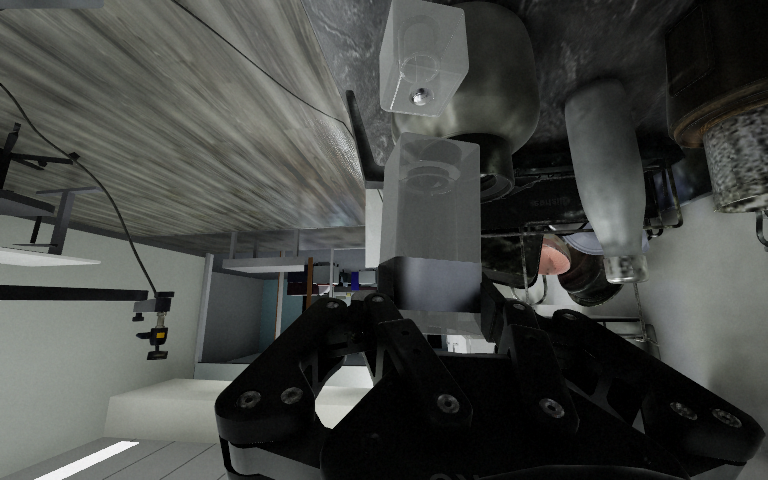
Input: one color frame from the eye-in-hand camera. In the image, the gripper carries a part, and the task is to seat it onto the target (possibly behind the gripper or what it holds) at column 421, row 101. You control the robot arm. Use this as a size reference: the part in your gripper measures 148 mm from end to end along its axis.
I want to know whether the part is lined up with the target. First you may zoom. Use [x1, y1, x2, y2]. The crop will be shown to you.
[370, 70, 520, 220]
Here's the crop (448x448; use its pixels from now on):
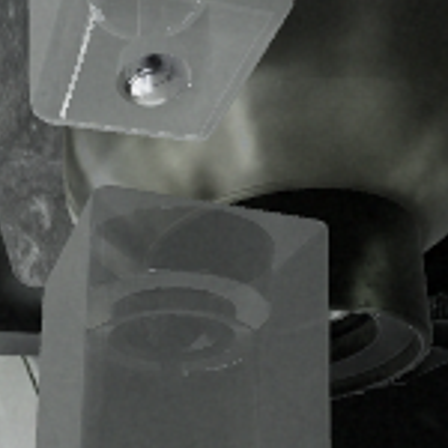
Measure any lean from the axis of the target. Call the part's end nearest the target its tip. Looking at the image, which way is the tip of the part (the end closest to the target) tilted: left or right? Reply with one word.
right
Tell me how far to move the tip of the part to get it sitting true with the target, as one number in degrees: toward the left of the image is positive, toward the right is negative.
4°
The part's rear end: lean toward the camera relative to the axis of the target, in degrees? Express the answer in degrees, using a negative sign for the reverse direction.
-1
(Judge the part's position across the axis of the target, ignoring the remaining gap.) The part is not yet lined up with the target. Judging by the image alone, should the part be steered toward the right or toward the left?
Toward the left
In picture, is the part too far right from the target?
Yes
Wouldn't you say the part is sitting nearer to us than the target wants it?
No
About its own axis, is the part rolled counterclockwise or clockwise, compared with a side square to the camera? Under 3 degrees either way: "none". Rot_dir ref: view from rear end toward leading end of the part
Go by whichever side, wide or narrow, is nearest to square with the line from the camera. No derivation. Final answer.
clockwise
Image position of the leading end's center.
[173, 257]
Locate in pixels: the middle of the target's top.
[154, 92]
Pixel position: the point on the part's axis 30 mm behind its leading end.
[170, 393]
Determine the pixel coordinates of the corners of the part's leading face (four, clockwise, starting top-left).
[96, 179], [334, 219], [231, 315], [41, 288]
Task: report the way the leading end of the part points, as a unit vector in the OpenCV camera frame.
[0.05, -0.98, 0.19]
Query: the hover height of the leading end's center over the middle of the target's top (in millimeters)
38 mm
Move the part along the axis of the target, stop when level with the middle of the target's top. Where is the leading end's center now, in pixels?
[166, 100]
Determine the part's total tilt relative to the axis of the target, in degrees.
4 degrees
